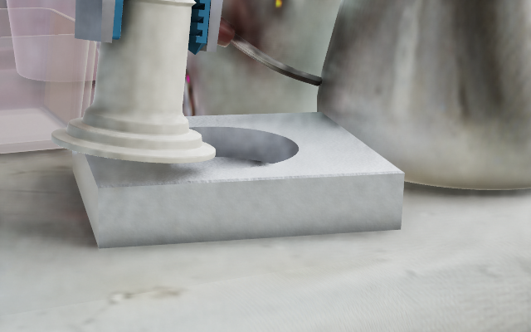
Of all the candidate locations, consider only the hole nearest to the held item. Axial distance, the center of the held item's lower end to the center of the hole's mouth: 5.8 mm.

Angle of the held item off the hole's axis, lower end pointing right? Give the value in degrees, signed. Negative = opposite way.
-6
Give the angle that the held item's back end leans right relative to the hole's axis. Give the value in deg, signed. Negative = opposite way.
6
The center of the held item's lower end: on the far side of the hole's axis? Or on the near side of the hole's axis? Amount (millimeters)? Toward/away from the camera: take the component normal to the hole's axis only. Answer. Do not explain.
24 mm to the near side
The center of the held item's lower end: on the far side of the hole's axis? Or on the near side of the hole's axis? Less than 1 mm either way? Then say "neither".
Near side
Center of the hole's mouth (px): (217, 146)
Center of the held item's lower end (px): (133, 147)
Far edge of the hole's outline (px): (214, 126)
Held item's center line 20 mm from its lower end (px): (140, 83)
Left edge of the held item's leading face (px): (51, 138)
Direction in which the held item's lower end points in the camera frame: [-0.12, 0.98, 0.16]
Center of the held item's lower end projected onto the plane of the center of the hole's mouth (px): (133, 165)
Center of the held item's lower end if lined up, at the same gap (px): (217, 129)
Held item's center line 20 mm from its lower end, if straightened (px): (133, 83)
